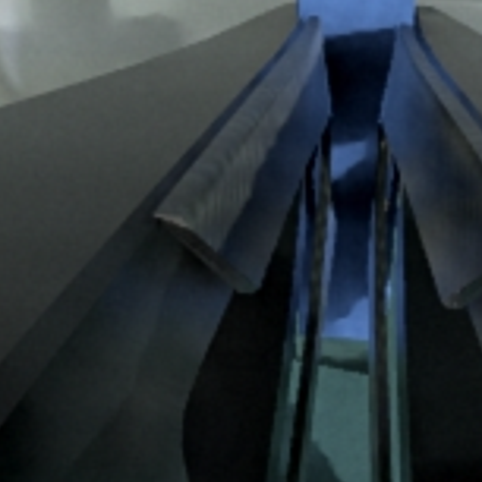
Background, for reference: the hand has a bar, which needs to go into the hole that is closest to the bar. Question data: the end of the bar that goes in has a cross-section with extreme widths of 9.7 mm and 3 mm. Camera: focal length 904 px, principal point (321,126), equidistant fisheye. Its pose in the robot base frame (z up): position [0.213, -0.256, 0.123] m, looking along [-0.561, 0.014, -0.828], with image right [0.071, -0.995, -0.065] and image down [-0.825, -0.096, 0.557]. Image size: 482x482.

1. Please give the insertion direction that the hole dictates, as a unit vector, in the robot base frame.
[-1.00, -0.04, 0.00]
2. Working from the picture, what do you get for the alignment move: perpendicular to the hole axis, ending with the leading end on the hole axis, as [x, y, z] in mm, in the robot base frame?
[0.0, 0.4, -2.3]
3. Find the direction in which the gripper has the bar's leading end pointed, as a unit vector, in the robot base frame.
[-1.00, -0.05, -0.02]
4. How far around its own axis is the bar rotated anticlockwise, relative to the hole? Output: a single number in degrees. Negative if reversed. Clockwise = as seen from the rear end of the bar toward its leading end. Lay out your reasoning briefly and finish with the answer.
Across its leading end, its midline runs from (300,327) to (384,331)
Matched to the hole, that would run from (301,321) to (383,336)
So it's rolled about 11° anticlockwise
=> 11
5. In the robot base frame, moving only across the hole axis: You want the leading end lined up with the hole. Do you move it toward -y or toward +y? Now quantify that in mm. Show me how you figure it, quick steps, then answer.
Move to the right ≈ -0.4 mm, along [0.04, -1.00, 0.00]
Move away from the viewer ≈ 2.3 mm, along [0.00, 0.00, -1.00]
y: -0.4 × -1.0 + 2.3 × 0.0 = 0.4 mm
=> 0.4 mm +y
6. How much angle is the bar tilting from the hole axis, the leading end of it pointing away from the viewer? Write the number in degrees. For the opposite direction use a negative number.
1
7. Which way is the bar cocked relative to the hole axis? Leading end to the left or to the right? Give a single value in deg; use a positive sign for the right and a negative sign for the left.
1
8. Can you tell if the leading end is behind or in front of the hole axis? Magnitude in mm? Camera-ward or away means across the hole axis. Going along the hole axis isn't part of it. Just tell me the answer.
2.3 mm in front
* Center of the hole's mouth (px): (336,356)
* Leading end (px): (342,329)
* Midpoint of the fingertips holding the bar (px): (352,66)
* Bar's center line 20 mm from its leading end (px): (349,189)
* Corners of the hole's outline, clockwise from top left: (297,336), (383,352), (377,376), (289,359)
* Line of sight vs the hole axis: 41°
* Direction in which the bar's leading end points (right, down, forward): [-0.02, 0.82, 0.57]
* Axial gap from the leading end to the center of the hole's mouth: 7.2 mm
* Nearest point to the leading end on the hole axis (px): (339,314)
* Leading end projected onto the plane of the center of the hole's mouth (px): (339,370)
